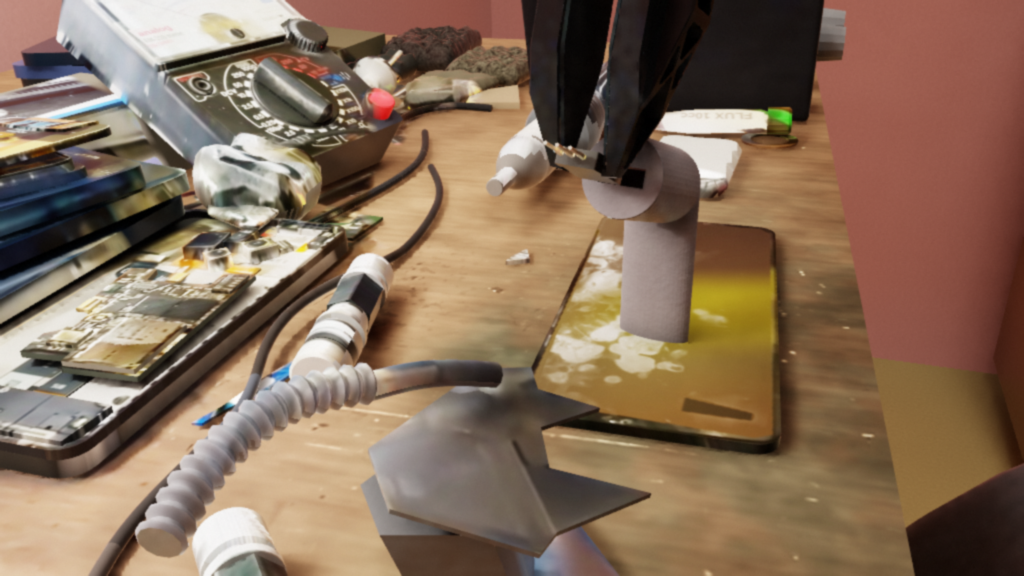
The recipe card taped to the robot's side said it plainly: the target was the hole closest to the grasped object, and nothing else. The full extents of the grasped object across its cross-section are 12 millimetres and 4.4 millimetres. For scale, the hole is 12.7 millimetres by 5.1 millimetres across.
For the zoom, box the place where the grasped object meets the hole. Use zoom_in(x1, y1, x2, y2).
zoom_in(480, 80, 660, 260)
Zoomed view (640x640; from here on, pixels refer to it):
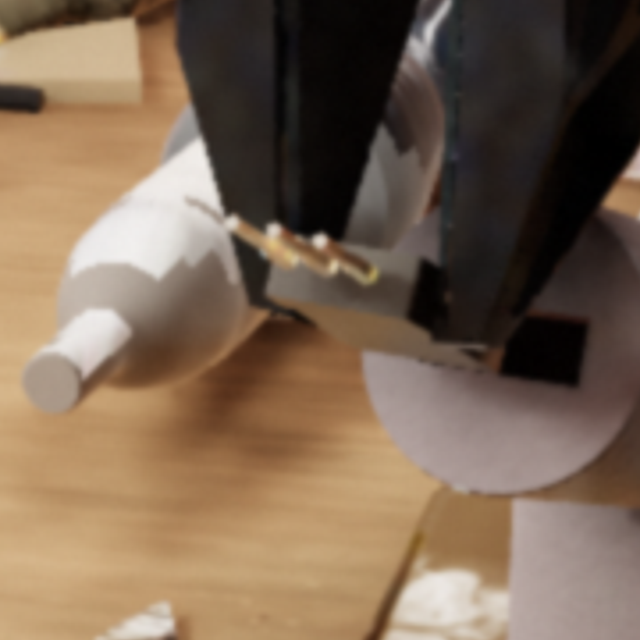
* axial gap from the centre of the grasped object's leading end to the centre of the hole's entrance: 0.51 cm
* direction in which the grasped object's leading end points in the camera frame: [0.41, 0.10, 0.90]
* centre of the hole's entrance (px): [503, 340]
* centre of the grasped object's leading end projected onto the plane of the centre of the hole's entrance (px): [457, 336]
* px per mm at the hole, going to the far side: 12.8
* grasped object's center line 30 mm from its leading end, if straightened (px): [263, 298]
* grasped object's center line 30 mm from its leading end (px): [281, 230]
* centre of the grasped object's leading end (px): [432, 331]

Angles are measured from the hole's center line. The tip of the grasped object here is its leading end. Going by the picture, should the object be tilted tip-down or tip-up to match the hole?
tip-up

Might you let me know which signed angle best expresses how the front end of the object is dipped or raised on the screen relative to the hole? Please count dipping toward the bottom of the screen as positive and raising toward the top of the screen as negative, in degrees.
+9°
